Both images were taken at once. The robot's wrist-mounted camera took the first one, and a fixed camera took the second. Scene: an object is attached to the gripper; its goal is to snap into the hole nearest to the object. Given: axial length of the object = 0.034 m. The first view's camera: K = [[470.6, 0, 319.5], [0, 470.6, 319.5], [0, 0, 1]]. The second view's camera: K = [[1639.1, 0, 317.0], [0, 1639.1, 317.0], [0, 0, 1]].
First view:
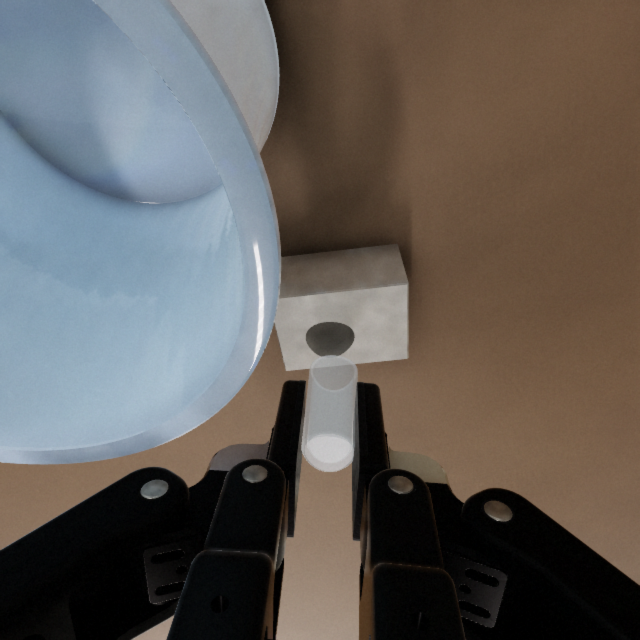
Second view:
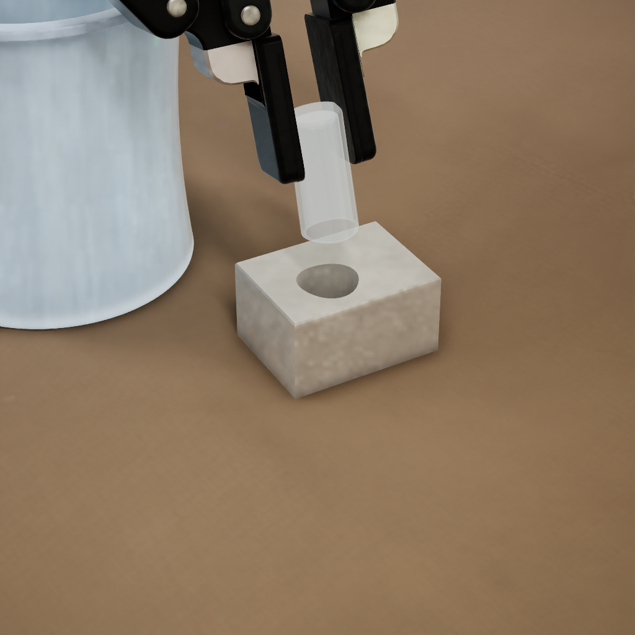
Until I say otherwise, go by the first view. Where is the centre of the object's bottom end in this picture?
(333, 373)

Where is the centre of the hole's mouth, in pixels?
(329, 339)

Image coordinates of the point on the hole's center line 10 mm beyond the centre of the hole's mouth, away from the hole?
(331, 359)

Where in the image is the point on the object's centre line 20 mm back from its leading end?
(331, 416)

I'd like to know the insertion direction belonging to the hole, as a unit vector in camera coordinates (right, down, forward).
[-0.02, -0.64, 0.77]

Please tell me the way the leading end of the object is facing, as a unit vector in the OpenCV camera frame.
[0.06, -0.53, 0.85]

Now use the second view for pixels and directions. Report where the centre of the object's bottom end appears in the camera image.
(331, 230)

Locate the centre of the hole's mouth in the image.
(328, 280)

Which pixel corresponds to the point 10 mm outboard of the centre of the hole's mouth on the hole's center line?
(328, 249)

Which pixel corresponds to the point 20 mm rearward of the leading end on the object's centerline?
(321, 162)

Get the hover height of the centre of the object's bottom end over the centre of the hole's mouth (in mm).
16.0

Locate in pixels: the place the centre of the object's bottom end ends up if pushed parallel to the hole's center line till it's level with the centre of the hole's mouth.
(331, 280)

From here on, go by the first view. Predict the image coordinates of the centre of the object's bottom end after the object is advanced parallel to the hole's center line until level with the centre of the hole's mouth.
(331, 340)

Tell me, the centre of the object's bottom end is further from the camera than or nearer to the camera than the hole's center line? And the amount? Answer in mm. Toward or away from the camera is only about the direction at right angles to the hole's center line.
0.4 mm further

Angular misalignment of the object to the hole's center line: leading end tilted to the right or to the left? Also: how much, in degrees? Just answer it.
4 degrees right

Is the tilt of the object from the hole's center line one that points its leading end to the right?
yes

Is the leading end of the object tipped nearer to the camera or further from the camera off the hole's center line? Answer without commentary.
further

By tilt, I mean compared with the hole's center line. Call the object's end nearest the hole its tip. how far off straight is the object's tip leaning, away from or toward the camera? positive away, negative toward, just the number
+8°

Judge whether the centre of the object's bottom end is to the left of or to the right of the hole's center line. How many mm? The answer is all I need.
0.5 mm right

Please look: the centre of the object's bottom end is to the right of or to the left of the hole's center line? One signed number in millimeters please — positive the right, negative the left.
+0.5

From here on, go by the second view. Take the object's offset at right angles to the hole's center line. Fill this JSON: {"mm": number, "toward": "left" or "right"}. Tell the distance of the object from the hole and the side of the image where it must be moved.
{"mm": 0.7, "toward": "left"}
